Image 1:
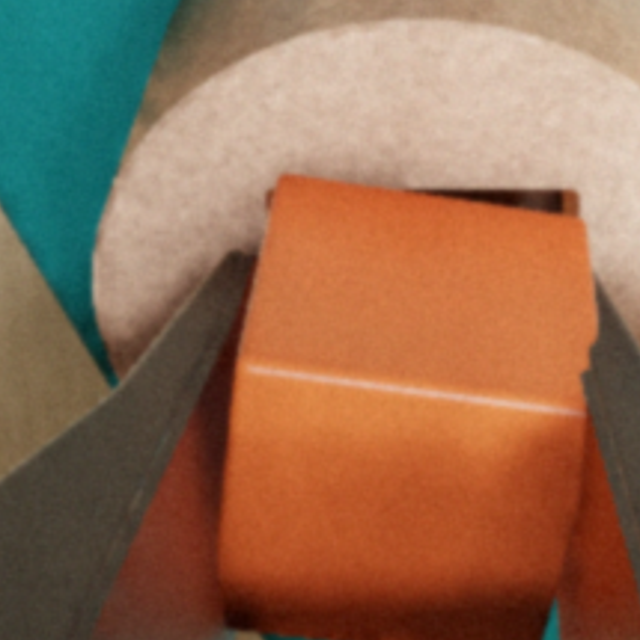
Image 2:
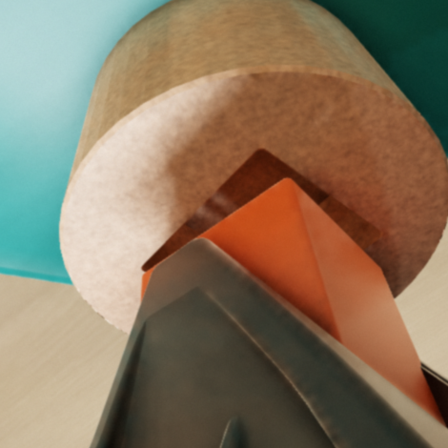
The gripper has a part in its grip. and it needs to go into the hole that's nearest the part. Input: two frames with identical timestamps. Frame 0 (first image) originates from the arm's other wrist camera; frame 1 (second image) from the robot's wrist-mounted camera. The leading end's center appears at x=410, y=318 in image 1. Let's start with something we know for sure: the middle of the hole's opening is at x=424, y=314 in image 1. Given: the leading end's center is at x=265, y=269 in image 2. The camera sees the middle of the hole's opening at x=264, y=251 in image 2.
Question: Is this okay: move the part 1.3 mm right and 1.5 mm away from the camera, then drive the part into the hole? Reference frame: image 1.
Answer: Not yet. Swing the part's back end 2 deg away from the camera, pivoting on its leading end. Turn it 9 deg counterclockwise, as seen from its back end. Then make that move, and guide it straight in.
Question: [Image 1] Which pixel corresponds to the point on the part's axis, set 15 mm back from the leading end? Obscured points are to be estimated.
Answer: x=404, y=415
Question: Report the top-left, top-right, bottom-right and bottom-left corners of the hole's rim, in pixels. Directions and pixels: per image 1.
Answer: x=264, y=188, x=580, y=189, x=565, y=427, x=283, y=427
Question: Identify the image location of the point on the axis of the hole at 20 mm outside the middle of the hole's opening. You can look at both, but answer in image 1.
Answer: x=420, y=451
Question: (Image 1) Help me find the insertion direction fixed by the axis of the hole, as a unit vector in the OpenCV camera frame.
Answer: [-0.03, -0.56, 0.83]
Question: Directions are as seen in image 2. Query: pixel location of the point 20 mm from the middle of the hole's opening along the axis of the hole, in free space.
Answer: x=287, y=353
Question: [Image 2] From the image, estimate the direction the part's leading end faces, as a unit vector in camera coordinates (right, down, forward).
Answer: [-0.12, -0.67, 0.73]
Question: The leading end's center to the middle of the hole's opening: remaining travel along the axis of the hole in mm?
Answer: 2.5 mm
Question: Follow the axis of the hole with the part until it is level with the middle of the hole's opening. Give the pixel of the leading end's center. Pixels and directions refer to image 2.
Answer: x=263, y=259
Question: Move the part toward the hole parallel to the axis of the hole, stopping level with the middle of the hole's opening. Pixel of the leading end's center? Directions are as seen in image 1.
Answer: x=411, y=302
